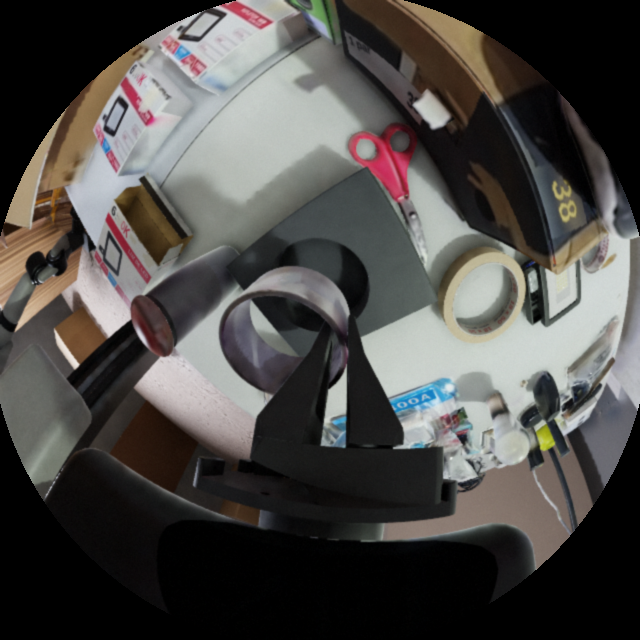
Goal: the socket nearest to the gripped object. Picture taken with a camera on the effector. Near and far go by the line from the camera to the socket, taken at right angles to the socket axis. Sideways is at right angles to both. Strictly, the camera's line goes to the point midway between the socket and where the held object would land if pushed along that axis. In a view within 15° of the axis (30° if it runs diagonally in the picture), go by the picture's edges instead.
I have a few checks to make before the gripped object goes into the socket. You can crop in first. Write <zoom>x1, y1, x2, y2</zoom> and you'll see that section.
<zoom>210, 190, 410, 390</zoom>
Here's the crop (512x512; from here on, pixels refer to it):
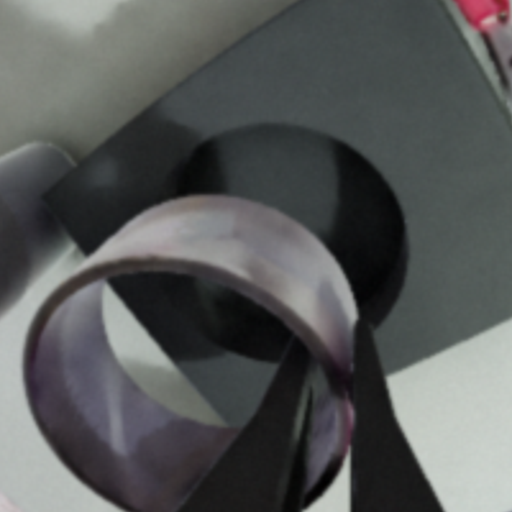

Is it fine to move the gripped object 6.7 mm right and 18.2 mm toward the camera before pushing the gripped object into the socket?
Yes. It's already straight, so go ahead.
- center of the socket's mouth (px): (275, 253)
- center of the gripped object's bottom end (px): (219, 327)
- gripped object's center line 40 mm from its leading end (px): (181, 410)
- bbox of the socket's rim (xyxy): [149, 123, 408, 363]
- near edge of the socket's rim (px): (328, 134)
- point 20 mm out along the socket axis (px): (264, 282)
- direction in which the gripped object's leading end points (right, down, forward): [0.13, -0.49, 0.86]
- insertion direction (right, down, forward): [0.14, -0.51, 0.85]
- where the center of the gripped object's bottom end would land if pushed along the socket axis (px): (235, 292)
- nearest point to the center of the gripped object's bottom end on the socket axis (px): (263, 285)
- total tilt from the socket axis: 2°
